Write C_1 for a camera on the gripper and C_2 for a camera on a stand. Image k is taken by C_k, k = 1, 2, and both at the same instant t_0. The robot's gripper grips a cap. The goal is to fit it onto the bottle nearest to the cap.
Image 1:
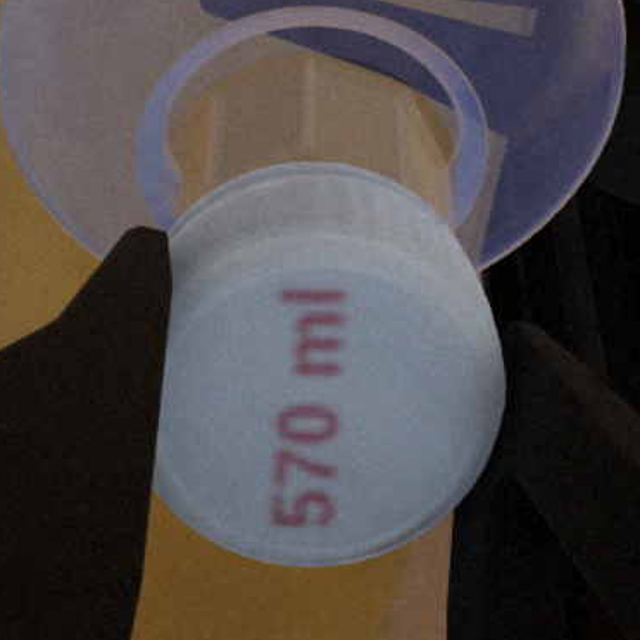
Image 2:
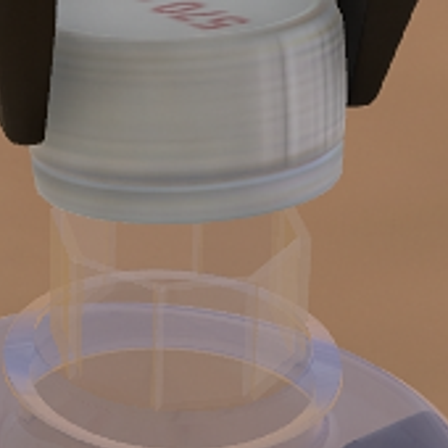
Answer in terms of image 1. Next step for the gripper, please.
Swing the cap's rear end 3° left and 14° away from the camera, pivoting on its leading end. Shift the cap 1.8 mm toward the camera. Then guide it straight on.
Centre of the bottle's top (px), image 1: (312, 259)
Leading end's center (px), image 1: (308, 315)
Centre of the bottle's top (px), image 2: (180, 223)
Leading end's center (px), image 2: (189, 180)
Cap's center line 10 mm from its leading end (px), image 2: (184, 86)
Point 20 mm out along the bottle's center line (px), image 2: (186, 53)
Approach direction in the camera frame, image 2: [-0.05, 0.81, 0.58]
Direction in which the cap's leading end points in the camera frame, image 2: [0.04, 0.92, 0.38]
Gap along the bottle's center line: 6.2 mm
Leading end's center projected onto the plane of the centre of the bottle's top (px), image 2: (187, 231)
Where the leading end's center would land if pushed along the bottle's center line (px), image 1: (309, 273)
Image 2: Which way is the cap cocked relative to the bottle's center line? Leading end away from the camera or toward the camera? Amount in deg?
Toward, 13°
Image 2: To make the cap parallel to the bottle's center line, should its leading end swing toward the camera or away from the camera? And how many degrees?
Away, 13°
